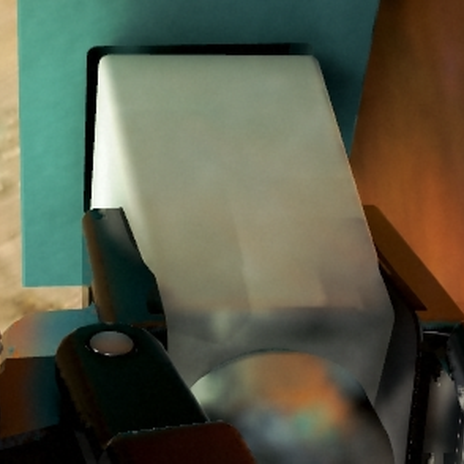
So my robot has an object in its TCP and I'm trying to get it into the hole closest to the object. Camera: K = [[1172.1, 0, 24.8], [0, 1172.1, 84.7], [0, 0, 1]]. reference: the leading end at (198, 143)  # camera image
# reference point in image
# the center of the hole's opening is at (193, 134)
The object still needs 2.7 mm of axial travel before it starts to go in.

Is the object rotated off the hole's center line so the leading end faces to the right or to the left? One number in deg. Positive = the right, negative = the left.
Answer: -1
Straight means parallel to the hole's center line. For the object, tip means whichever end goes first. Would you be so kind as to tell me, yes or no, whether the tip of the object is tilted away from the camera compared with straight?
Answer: Yes
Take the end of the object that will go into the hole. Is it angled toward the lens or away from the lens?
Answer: Away from the lens
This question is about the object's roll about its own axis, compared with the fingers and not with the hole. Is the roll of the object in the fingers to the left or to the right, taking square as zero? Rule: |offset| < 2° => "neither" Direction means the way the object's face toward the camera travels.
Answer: neither
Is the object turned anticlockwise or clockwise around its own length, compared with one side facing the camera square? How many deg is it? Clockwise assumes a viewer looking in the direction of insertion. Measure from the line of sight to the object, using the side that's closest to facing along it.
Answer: clockwise, 17°
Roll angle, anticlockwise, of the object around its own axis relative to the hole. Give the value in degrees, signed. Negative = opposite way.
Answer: -2
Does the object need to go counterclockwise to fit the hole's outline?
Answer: Yes
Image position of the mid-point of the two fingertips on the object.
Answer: (227, 267)
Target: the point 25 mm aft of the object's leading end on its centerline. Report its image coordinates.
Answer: (222, 237)
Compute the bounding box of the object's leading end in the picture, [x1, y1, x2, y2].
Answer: [89, 51, 318, 226]
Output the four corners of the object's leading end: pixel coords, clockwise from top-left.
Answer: (98, 51), (318, 52), (289, 226), (89, 226)
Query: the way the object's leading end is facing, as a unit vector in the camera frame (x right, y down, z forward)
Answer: [-0.02, -0.52, 0.86]
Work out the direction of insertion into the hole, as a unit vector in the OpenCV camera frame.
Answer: [-0.01, -0.58, 0.81]
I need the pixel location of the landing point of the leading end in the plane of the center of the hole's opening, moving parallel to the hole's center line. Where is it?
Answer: (196, 133)
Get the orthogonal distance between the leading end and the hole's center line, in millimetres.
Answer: 0.6 mm
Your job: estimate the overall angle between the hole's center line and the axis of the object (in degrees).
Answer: 5°
